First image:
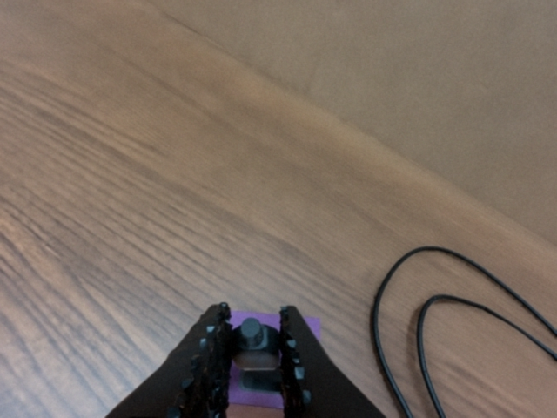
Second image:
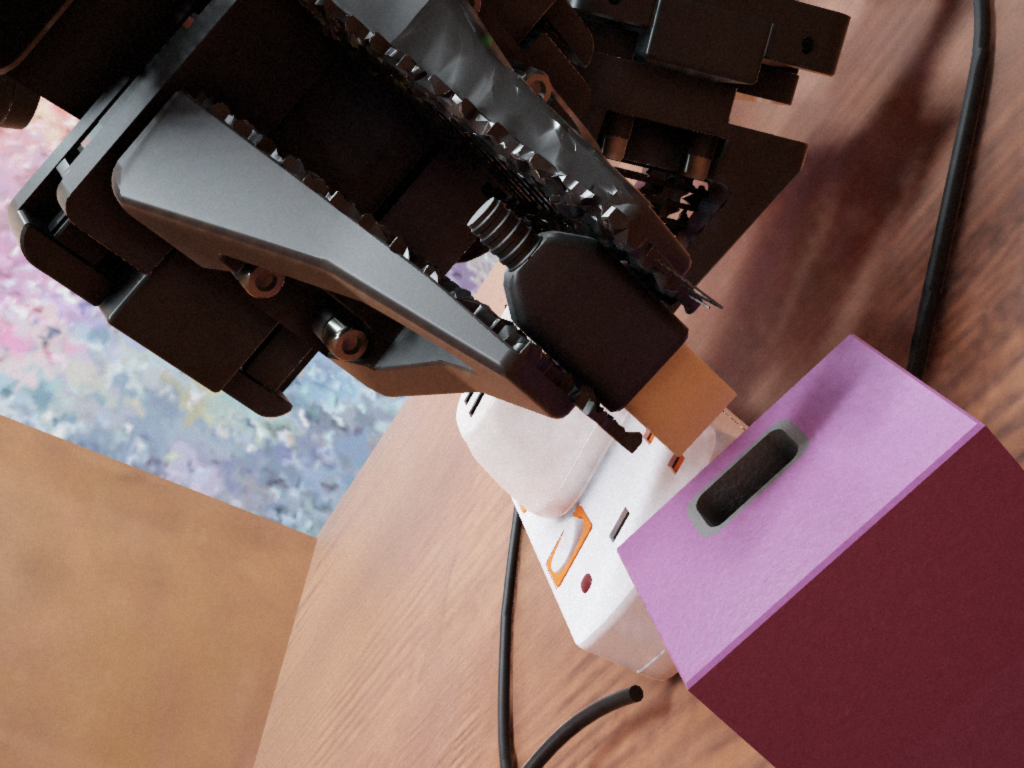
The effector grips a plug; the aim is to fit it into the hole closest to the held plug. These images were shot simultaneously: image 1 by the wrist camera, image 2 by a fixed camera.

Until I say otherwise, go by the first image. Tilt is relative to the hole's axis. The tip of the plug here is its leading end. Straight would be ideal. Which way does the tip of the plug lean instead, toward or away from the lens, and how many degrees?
Away from the lens, 5°
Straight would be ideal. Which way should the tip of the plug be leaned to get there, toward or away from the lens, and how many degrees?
Toward the lens, 5°
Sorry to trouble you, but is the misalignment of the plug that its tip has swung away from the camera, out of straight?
Yes
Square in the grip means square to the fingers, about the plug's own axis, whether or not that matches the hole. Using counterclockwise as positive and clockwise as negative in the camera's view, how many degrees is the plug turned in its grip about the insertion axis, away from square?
-2°
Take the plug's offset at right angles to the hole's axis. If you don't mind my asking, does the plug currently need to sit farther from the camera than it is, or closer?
closer
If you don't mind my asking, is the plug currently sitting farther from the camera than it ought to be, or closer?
farther
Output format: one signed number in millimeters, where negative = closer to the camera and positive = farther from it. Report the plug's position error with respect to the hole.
2
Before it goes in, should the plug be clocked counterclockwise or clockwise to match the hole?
clockwise
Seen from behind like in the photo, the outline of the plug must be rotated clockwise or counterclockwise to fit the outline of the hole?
clockwise
